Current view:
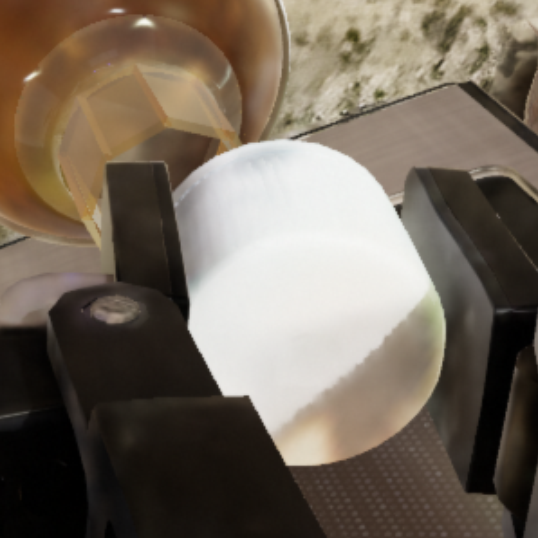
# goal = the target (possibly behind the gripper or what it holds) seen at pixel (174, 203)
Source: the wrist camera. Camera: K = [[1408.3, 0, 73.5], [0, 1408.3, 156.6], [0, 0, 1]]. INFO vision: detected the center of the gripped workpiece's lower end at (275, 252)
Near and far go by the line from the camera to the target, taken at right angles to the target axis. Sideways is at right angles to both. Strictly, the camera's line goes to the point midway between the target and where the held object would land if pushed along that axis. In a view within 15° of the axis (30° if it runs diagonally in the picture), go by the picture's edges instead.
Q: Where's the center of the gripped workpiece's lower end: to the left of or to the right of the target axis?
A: Right
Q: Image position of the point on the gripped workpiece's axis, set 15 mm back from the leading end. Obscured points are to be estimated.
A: (293, 318)
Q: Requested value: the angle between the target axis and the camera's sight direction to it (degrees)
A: 28.6 degrees
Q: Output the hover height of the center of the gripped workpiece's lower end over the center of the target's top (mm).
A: 20 mm
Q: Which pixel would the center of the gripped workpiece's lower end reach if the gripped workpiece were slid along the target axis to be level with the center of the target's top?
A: (232, 185)
